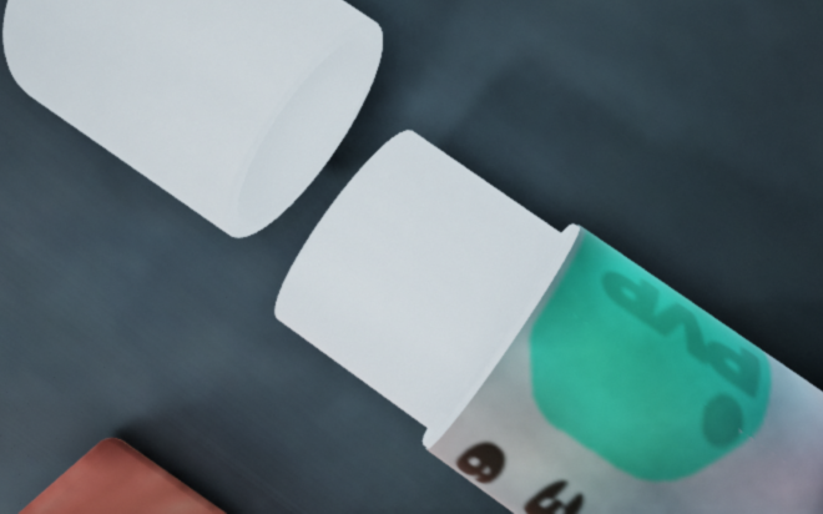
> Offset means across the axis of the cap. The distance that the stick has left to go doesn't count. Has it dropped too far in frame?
Yes
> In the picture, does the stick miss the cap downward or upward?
It misses downward in the picture.
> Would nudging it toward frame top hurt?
No
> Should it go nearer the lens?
No
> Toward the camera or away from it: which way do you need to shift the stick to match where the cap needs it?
Away
